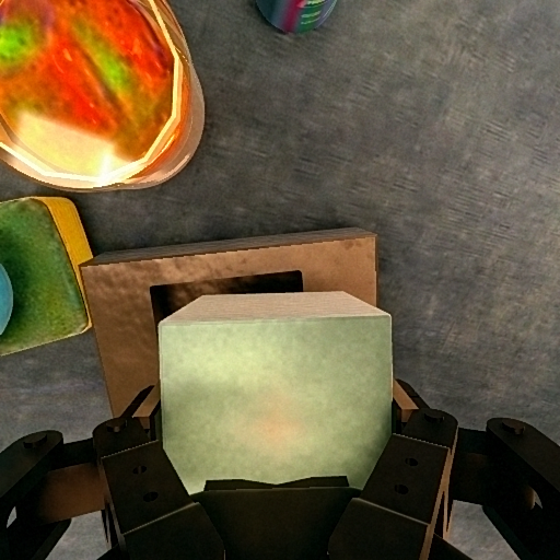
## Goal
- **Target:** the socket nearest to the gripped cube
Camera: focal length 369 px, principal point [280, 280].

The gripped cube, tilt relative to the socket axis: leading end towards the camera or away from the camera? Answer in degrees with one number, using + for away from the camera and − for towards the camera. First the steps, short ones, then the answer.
If it were straight, the gripped cube would be seen about 27° from end-on
It's seen about 16° from end-on
Its rear end leans 27 - 16 = 11° towards the camera, so its leading end points away from the camera
So: 11

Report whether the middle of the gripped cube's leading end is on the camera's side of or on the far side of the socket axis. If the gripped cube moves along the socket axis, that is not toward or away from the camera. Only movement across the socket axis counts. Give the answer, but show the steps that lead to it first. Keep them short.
Leading end at [274, 365], socket at [234, 349]
Gap along the axis ≈ 12.8 mm
Pushed straight in, it lands at [272, 354]
Its miss has a component of 7.4 px away from the camera
Scale that way ≈ 1.75 px/mm
Offset = 7.4 / 1.75 = 4.2 mm
So: Far side

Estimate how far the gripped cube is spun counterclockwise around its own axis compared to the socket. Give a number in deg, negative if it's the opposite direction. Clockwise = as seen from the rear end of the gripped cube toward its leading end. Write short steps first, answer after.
Across its leading end, its midline runs from [202, 367] to [345, 362]
Matched to the socket, that would run from [202, 372] to [345, 357]
So it's rolled about 4° clockwise
So: -4

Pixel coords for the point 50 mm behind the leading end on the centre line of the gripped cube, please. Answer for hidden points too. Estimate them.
[275, 404]

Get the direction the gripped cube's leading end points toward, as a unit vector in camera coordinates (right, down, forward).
[-0.02, -0.05, 1.00]

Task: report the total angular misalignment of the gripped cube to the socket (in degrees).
12 deg
